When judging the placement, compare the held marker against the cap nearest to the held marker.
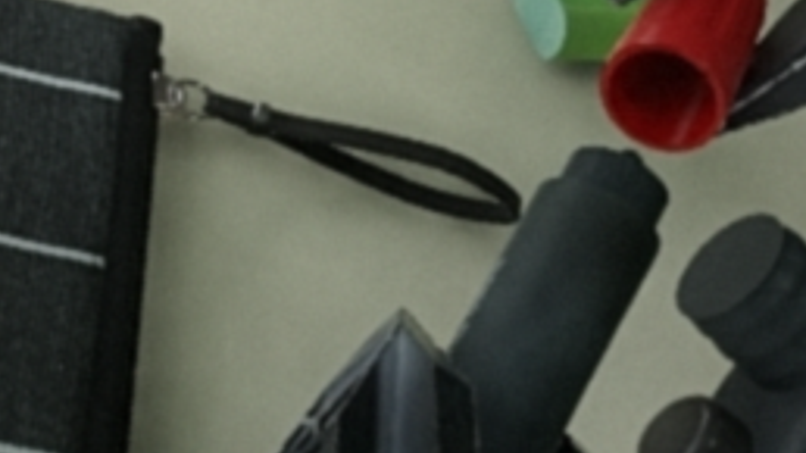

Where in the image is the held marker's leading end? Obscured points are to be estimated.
(634, 152)
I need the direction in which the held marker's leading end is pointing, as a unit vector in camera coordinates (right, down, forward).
[0.47, -0.79, 0.39]
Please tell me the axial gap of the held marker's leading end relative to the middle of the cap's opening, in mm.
12.8
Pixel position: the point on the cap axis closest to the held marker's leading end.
(635, 148)
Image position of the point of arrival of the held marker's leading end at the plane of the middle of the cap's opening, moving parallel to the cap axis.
(660, 102)
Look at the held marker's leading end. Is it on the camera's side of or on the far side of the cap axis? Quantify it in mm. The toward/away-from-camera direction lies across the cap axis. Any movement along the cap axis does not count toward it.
0.7 mm to the far side
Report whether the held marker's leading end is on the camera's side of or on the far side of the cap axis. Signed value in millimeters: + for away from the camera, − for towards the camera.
+0.7
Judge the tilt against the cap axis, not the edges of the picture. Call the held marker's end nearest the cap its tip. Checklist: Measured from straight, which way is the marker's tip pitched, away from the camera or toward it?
The tip is pitched 20° toward the camera.
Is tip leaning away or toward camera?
toward
